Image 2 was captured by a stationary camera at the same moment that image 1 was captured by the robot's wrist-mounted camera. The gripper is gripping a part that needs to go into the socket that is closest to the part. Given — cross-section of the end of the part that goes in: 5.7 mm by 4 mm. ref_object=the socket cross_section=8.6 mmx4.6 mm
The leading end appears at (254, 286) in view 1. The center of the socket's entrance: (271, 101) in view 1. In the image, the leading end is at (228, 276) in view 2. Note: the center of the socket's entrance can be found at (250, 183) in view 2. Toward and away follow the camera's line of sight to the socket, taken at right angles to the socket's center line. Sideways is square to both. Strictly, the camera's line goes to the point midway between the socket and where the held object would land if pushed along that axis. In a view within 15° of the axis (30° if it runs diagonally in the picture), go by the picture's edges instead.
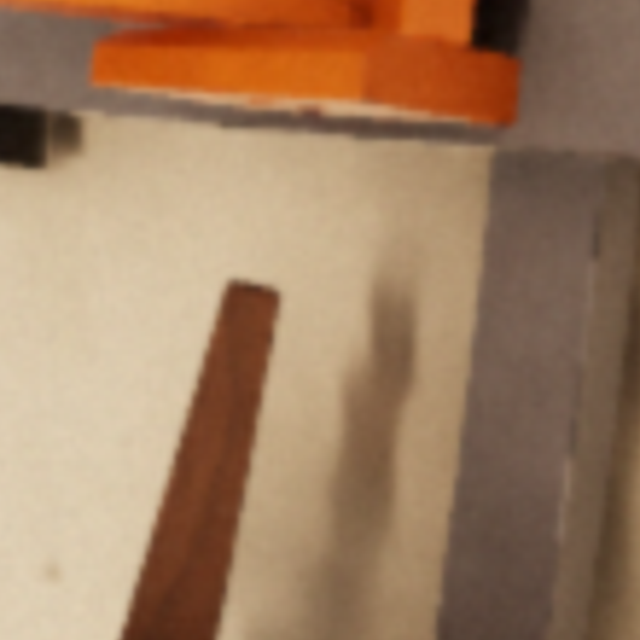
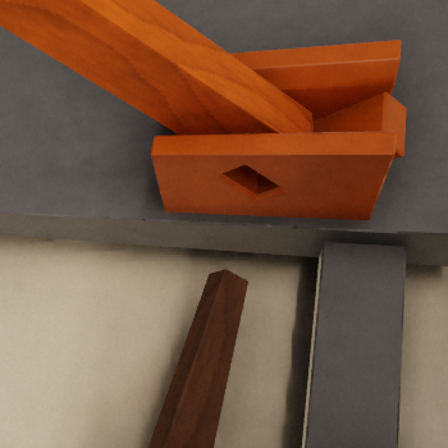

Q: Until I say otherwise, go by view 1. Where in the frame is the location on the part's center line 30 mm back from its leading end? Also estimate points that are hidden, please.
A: (179, 596)
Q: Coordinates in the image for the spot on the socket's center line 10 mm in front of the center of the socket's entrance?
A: (260, 216)
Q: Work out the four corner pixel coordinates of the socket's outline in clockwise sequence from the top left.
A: (218, 97), (222, 96), (325, 105), (317, 107)
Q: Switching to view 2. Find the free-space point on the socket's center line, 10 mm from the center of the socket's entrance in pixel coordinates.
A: (243, 237)
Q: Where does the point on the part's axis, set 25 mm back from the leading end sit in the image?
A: (187, 424)
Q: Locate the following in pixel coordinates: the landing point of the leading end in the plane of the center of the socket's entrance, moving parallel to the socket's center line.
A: (239, 187)
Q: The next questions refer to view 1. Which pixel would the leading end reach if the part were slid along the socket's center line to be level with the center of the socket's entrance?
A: (271, 102)
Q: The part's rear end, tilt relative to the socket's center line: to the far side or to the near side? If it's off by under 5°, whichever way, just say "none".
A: none
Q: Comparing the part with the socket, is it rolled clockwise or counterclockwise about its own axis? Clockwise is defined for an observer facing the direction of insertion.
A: Counterclockwise
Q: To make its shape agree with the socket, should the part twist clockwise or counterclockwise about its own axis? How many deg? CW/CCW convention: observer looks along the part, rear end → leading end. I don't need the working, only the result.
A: Clockwise, 9°
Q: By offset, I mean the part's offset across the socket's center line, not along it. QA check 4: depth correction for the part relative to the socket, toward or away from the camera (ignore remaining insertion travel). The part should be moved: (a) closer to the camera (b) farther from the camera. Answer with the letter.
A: a
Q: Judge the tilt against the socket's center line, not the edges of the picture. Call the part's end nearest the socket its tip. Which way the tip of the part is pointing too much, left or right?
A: It points too much to the right.
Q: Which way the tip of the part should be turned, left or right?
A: It should be turned to the left.
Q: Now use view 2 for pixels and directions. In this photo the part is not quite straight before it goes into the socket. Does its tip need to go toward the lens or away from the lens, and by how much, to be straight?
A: Toward the lens, 4°
